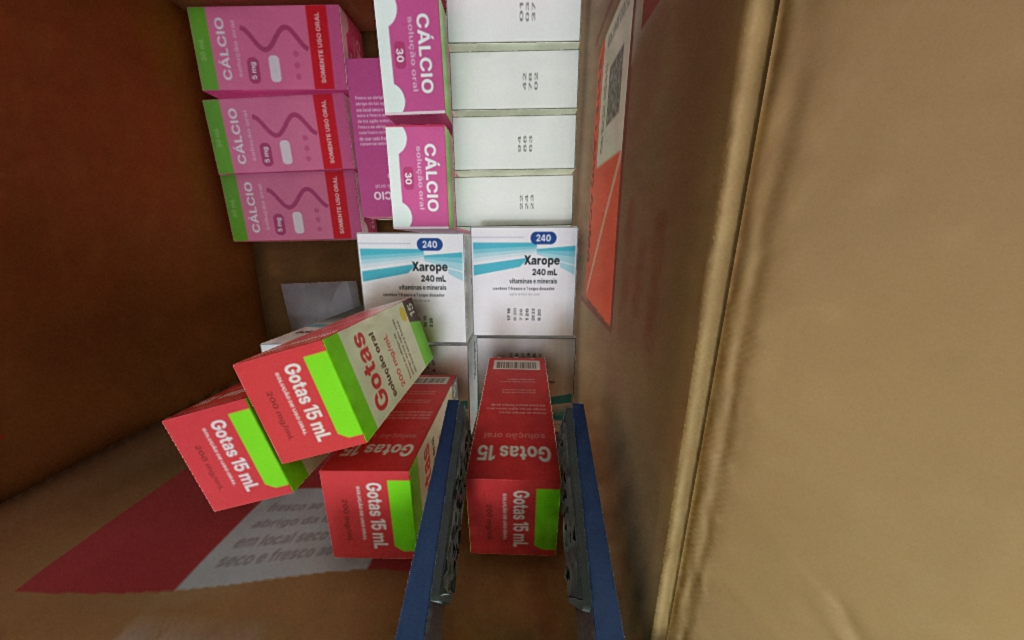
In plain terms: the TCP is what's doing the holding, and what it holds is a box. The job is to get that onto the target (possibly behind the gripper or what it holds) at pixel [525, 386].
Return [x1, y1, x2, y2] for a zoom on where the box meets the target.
[340, 260, 690, 610]
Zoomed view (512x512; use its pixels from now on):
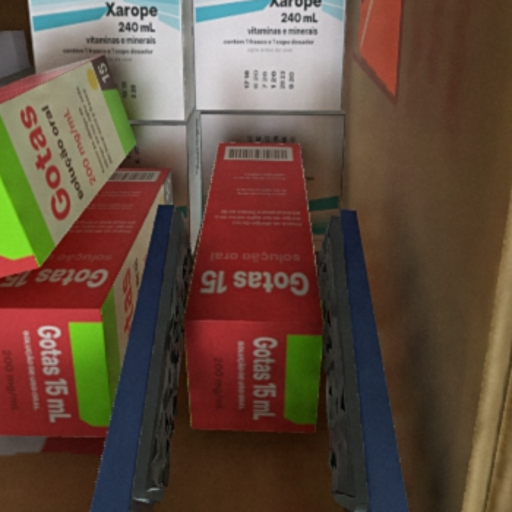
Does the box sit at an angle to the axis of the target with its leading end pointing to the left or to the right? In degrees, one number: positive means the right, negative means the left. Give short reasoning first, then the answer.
Leading end at (258, 183)
50 mm back along its center line: (256, 270)
If it were straight, that would be at (256, 250)
The difference has a component of 0.8 px to the left
At about 3.12 px/mm, that's 0.8 / 3.12 = 0.3 mm
Its rear end leans asin(0.3 / 50) = 0° that way
Final answer: 0
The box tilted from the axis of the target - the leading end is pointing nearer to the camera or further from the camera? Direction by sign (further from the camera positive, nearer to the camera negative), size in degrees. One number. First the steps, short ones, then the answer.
Leading end at (258, 183)
50 mm back along its center line: (256, 270)
If it were straight, that would be at (256, 250)
The difference has a component of 20.8 px further from the camera
At about 2.78 px/mm, that's 20.8 / 2.78 = 7.5 mm
Its rear end leans asin(7.5 / 50) = 9° that way, so its leading end points nearer to the camera
Final answer: -9
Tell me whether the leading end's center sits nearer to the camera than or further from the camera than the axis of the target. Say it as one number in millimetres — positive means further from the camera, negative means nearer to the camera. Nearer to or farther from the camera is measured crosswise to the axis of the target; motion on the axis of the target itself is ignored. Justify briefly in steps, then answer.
Leading end at (258, 183), target at (271, 185)
Gap along the axis ≈ 5.1 mm
Pushed straight on, it lands at (258, 178)
Its miss has a component of 6.3 px nearer to the camera
Scale that way ≈ 2.14 px/mm
Offset = 6.3 / 2.14 = 2.9 mm
Final answer: -2.9
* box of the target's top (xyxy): [198, 112, 346, 253]
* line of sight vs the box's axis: 33°
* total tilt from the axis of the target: 9°
